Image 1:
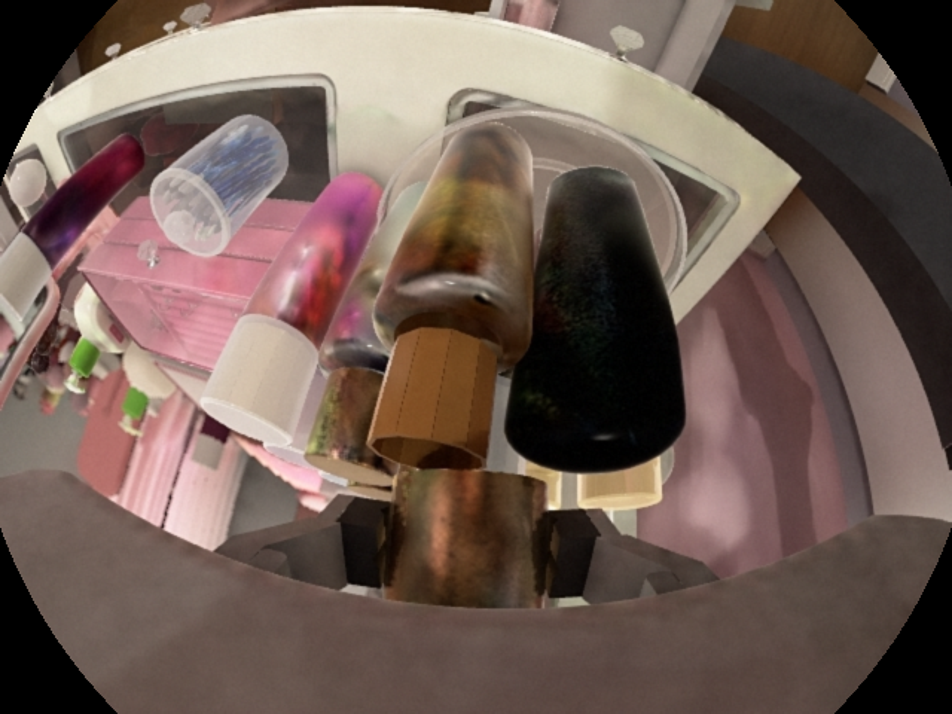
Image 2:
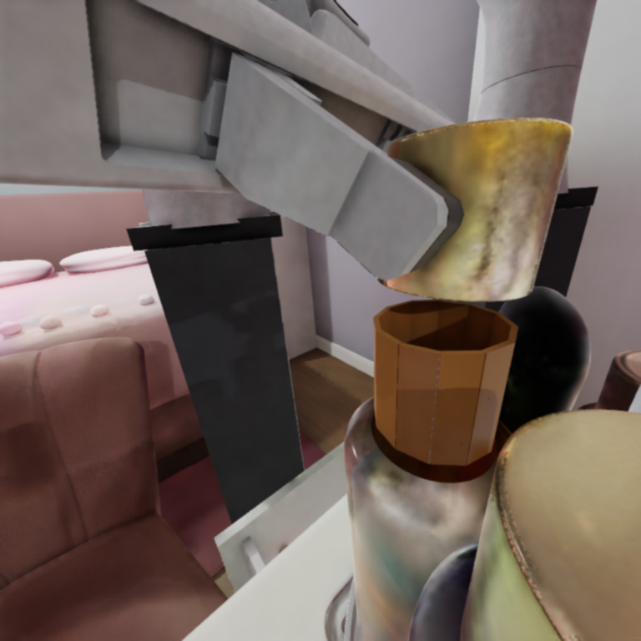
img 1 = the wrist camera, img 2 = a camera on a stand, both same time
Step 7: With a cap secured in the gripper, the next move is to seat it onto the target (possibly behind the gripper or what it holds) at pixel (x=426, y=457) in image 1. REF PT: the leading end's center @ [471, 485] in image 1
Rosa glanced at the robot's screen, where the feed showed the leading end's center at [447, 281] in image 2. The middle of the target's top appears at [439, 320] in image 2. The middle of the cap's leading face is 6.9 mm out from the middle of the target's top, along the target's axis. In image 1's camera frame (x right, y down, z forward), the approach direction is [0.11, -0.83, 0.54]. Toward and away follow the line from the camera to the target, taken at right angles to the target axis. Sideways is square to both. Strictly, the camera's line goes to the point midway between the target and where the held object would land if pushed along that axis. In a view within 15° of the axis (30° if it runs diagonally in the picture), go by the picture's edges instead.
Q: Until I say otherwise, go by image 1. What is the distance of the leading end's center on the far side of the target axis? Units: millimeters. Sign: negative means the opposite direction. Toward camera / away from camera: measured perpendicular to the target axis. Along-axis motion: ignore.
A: -4.2
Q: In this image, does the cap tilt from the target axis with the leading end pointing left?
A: yes
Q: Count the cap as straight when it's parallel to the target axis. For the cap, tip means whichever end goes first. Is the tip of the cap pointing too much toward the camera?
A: Yes
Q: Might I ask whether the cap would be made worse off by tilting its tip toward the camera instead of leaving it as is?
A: Yes
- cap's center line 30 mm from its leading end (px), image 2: [465, 163]
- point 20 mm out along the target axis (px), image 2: [447, 241]
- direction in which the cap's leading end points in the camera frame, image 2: [0.02, 0.93, 0.37]
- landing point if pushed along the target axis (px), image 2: [445, 303]
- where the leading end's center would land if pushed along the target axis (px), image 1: [473, 460]
